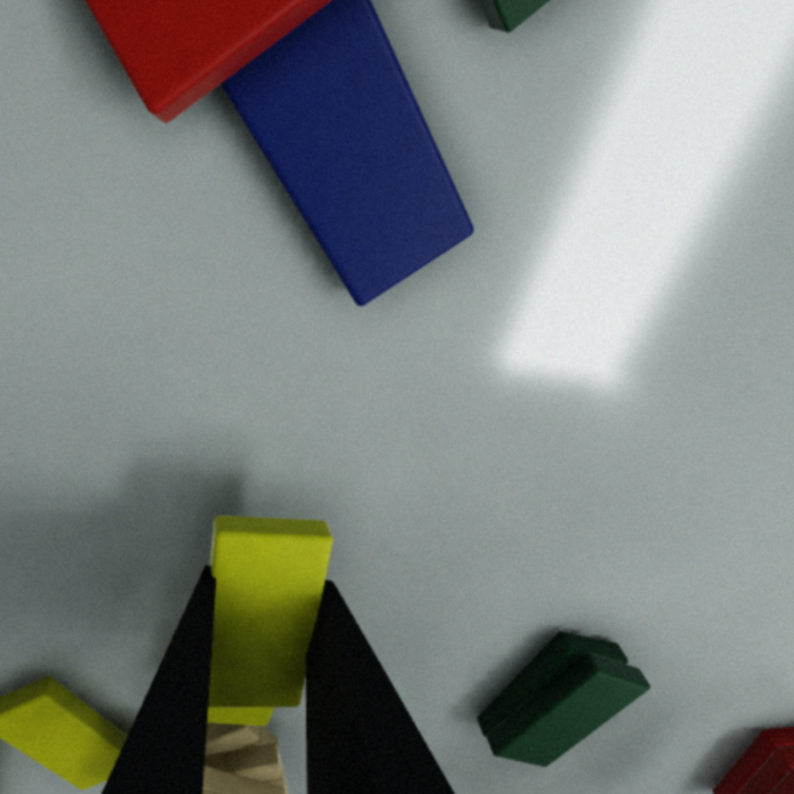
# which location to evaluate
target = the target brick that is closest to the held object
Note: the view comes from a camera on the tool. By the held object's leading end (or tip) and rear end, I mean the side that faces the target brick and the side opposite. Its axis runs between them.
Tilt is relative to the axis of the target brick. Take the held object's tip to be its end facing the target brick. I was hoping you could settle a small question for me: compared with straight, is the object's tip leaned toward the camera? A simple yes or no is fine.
No
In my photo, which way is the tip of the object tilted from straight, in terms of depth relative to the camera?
Away from the camera
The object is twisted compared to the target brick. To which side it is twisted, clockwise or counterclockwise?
Counterclockwise
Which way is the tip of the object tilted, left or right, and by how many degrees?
Left, 2 degrees
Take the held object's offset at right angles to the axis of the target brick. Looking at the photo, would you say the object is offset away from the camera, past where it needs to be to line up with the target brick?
No
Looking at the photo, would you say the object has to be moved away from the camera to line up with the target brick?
Yes
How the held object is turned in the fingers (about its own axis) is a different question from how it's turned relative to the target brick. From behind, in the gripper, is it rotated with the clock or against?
against
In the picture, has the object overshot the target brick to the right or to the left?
It has overshot to the right.
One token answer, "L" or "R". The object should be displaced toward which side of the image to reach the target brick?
L
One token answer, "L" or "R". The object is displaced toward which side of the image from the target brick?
R
